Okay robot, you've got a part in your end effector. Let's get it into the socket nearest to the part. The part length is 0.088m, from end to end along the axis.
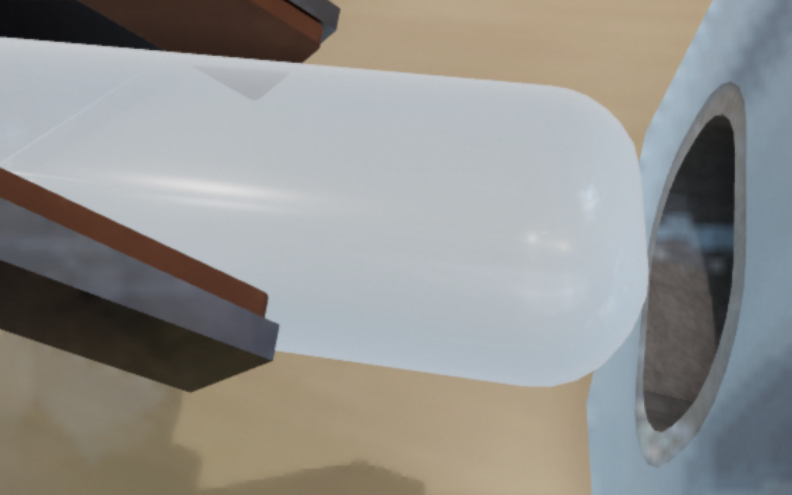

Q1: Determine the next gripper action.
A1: Swing the part's tail end 6° toward the top of the picture and 4° away from the viewer, pivoting on its leading end. Shift the part 1.6 mm toward the bottom of the picture and 2.7 mm away from the viewer. Then guide it straight in.
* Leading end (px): (635, 244)
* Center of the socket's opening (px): (685, 270)
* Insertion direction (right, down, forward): [0.95, 0.21, -0.23]
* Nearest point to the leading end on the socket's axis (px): (627, 257)
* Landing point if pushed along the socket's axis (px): (695, 257)
